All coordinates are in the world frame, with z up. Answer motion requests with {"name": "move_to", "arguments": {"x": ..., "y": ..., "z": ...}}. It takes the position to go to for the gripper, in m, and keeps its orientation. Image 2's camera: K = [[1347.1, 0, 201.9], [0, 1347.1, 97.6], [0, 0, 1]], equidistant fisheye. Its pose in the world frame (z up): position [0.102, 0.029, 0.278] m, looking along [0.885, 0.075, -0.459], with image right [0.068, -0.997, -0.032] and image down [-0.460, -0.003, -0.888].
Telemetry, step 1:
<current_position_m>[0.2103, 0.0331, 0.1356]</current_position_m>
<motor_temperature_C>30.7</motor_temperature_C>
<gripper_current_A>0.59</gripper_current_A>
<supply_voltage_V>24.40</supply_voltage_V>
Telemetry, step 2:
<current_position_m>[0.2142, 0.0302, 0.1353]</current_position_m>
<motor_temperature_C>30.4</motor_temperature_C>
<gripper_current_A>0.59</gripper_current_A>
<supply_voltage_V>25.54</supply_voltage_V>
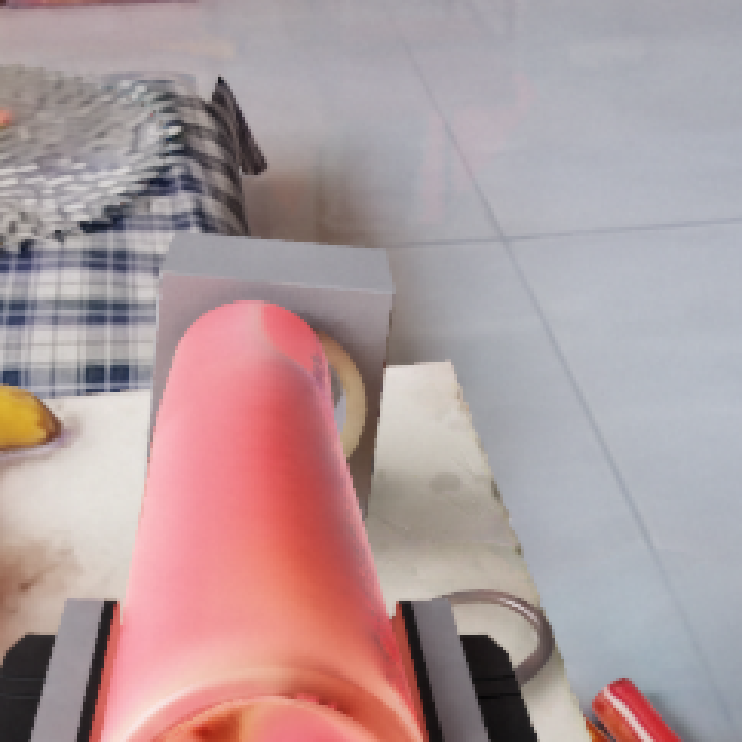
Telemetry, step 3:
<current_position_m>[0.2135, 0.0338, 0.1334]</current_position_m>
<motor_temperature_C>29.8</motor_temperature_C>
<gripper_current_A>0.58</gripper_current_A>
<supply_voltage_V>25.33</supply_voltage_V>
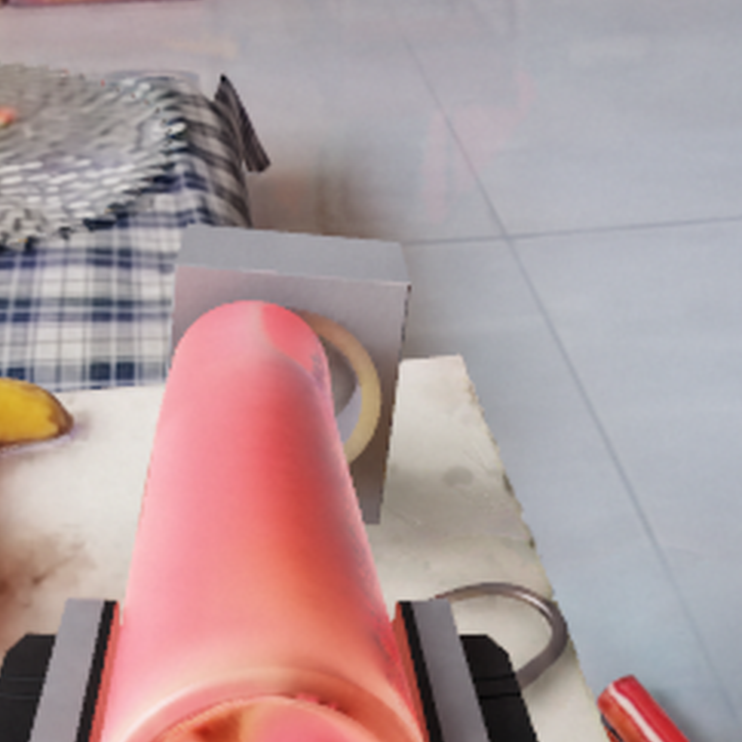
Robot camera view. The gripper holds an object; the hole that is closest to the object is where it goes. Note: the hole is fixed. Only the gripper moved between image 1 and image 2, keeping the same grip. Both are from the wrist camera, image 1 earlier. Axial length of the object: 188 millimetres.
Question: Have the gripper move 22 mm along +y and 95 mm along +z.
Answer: {"name": "move_to", "arguments": {"x": 0.2135, "y": 0.0558, "z": 0.2284}}
